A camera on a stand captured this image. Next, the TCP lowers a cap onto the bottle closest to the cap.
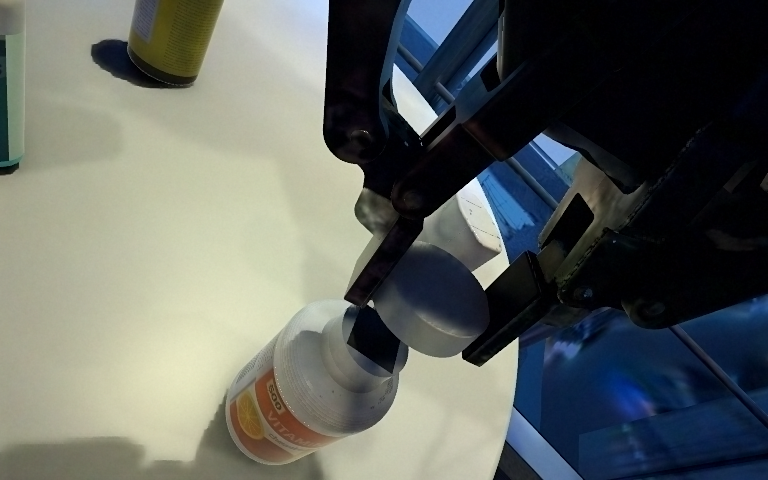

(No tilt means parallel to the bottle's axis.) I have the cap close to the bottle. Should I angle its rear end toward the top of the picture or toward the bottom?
Bottom

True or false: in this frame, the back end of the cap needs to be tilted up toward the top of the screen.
False

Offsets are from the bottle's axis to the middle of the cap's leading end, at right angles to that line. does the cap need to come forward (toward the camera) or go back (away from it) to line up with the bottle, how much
forward, 1.7 mm

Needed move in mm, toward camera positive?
1.7 mm

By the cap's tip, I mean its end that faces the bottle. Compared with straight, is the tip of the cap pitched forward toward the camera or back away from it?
The tip is pitched back away from the camera.

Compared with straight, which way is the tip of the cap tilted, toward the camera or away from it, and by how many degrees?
Away from the camera, 2°
